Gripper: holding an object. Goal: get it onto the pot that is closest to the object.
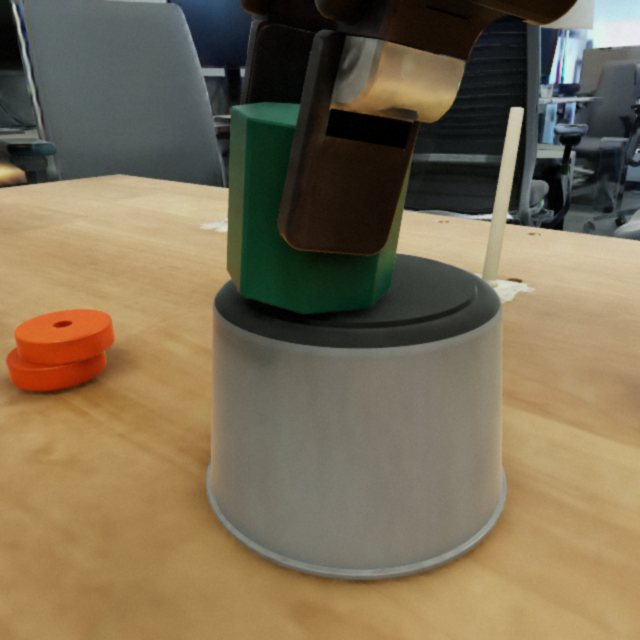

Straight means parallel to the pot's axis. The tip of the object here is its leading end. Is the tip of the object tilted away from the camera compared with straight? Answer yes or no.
yes
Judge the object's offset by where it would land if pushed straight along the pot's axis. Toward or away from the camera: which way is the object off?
Toward the camera
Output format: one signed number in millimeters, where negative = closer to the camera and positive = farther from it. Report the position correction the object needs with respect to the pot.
10.9
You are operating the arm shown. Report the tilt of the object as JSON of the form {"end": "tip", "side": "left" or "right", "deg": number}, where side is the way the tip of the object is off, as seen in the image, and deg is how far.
{"end": "tip", "side": "left", "deg": 6.6}
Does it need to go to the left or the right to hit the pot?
right
